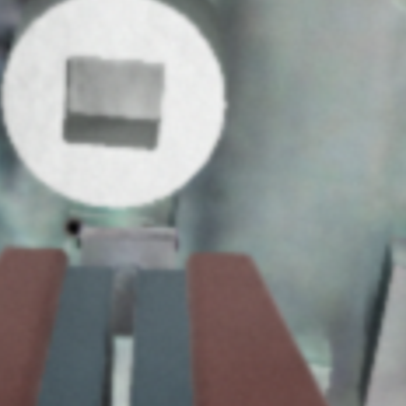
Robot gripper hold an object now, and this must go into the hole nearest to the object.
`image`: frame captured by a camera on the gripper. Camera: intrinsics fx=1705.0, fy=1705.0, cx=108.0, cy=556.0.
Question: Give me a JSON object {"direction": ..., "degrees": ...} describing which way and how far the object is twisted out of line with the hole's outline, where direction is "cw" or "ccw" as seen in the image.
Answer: {"direction": "ccw", "degrees": 4}
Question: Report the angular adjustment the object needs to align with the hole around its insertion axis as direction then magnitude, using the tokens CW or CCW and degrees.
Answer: CW 4
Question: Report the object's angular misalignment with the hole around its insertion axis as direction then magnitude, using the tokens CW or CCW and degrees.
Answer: CCW 4
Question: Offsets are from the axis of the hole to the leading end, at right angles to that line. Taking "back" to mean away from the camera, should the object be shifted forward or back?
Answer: forward
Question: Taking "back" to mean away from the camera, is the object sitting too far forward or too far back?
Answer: too far back
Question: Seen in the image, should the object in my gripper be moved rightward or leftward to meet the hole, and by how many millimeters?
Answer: Leftward, 2.5 mm
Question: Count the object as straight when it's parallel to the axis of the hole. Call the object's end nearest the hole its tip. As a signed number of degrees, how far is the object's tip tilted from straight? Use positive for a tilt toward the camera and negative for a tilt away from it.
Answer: -10°
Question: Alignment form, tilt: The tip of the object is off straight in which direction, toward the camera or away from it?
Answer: The tip is off straight by 10° away from the camera.
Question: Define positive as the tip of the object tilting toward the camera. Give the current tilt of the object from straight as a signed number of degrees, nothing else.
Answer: -10
